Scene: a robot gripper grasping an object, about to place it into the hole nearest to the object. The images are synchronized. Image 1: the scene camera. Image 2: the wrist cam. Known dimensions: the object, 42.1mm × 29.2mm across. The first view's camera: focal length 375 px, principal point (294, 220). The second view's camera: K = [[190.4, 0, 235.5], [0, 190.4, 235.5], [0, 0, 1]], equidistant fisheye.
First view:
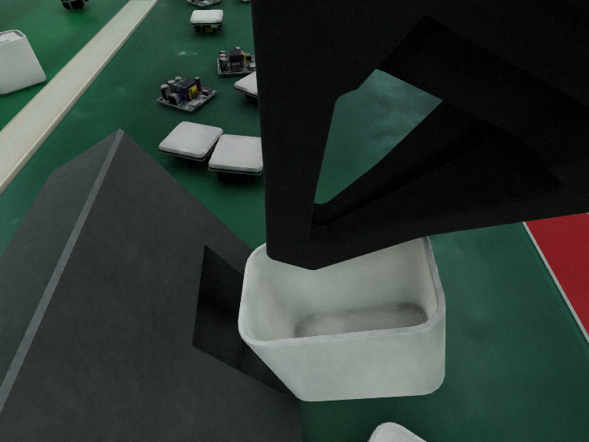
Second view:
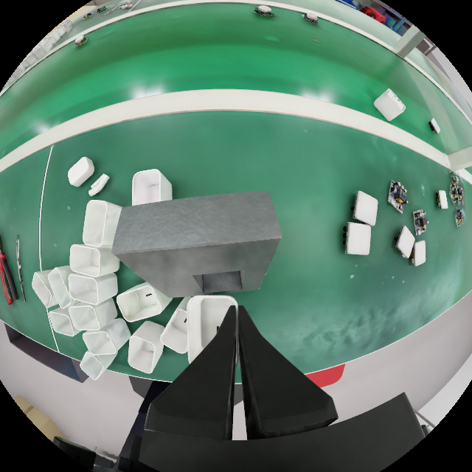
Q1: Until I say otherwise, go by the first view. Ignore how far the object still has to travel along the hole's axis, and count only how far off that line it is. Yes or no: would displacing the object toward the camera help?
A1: No

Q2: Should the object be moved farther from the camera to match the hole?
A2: Yes

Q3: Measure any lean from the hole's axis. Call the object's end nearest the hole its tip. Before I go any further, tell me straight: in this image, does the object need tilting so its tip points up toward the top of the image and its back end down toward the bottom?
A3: No

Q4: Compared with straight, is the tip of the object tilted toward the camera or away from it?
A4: The tip is tilted 8° toward the camera.

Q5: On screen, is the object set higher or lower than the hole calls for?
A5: lower

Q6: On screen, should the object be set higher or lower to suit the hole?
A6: higher

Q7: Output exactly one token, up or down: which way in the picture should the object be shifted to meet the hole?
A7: up
